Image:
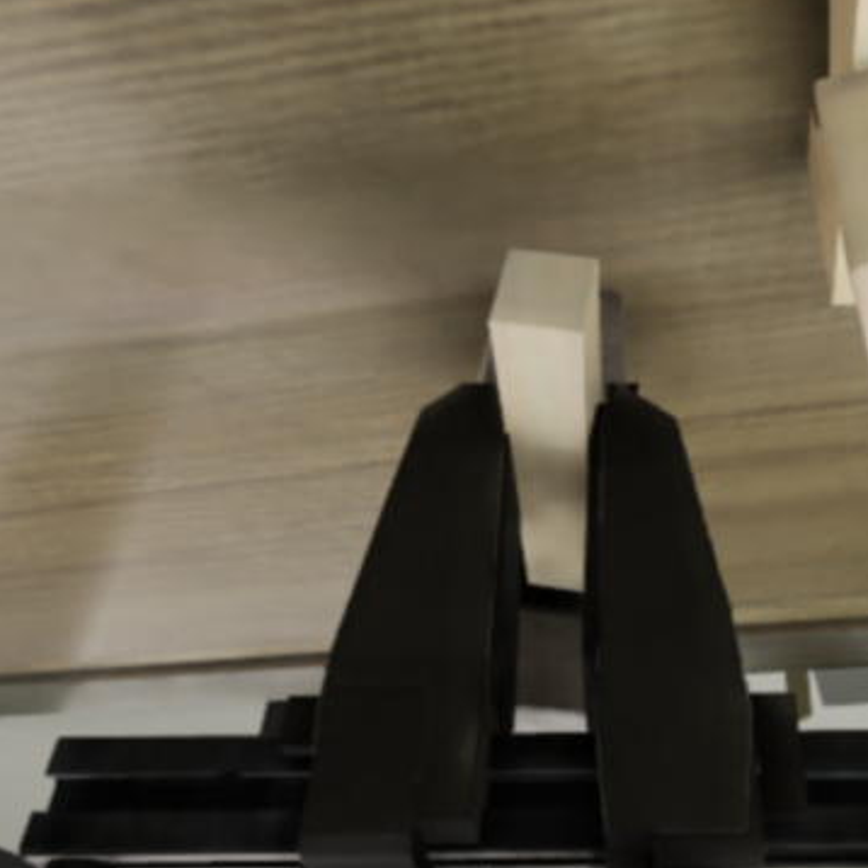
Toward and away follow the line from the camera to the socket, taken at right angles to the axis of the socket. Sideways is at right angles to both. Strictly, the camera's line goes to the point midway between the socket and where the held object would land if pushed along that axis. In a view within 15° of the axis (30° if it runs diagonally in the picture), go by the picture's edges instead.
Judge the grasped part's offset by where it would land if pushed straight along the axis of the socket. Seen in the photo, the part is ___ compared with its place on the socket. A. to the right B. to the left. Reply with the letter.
A
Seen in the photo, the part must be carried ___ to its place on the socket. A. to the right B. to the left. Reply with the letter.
B
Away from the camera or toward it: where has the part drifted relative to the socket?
Away from it
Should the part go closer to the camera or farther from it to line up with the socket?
Closer
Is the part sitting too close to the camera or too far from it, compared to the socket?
Too far
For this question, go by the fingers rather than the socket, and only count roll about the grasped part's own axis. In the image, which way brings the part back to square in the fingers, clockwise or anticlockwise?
anticlockwise
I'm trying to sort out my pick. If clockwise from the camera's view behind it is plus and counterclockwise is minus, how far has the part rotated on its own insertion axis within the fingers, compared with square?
9°
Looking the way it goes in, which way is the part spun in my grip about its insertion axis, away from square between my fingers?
Clockwise
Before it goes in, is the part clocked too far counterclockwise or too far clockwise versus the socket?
clockwise
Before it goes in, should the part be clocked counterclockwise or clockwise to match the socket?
counterclockwise
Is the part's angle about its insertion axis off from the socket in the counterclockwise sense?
No.
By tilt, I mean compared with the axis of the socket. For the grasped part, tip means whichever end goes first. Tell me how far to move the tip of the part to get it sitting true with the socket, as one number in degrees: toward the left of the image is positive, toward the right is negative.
12°
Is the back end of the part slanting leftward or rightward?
It slants leftward.
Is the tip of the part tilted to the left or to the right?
The tip is tilted to the right.
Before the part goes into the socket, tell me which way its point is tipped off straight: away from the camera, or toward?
Away
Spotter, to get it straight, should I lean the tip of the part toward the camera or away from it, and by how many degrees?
Toward the camera, 7°
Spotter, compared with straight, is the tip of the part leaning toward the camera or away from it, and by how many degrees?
Away from the camera, 7°
